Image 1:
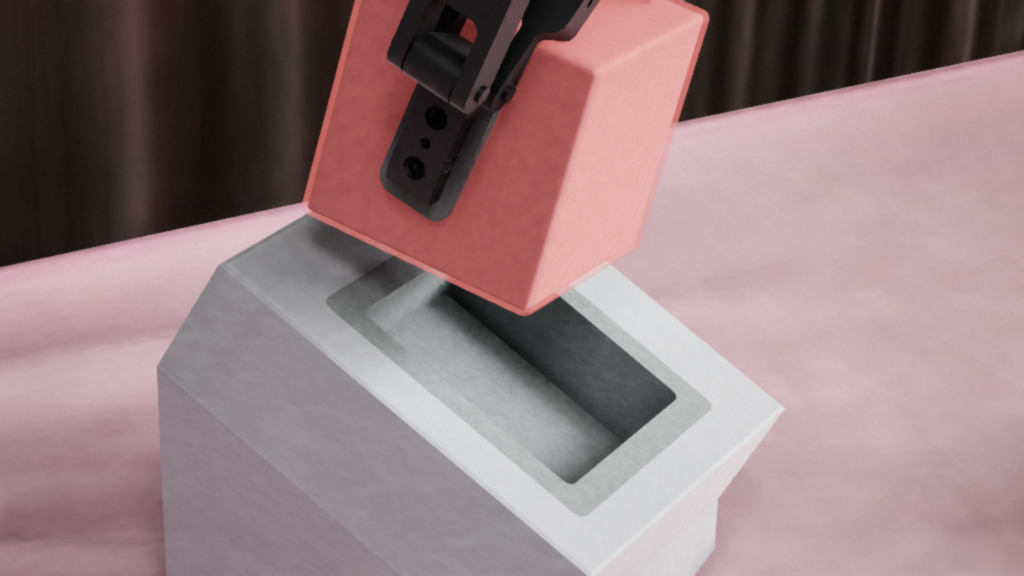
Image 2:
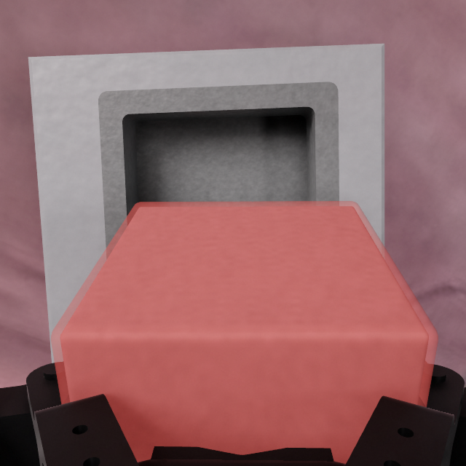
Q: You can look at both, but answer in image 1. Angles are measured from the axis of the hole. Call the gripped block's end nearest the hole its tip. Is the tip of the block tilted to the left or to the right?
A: The tip is tilted to the right.
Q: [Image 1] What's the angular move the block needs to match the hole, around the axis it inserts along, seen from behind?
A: 2 degrees counterclockwise
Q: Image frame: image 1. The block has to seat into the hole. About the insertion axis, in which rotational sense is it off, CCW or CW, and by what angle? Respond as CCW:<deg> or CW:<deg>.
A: CW:2
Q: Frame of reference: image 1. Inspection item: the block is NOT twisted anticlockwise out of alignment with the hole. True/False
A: True
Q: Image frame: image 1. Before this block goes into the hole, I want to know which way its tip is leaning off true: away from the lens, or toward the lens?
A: Toward the lens
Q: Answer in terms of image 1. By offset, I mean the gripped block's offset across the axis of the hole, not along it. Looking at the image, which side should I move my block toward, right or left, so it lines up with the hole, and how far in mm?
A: Right, 30 mm
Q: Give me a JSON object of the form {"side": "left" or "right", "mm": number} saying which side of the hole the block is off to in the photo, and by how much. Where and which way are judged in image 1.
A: {"side": "left", "mm": 30}
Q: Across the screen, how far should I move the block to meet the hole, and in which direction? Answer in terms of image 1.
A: 30 mm to the right
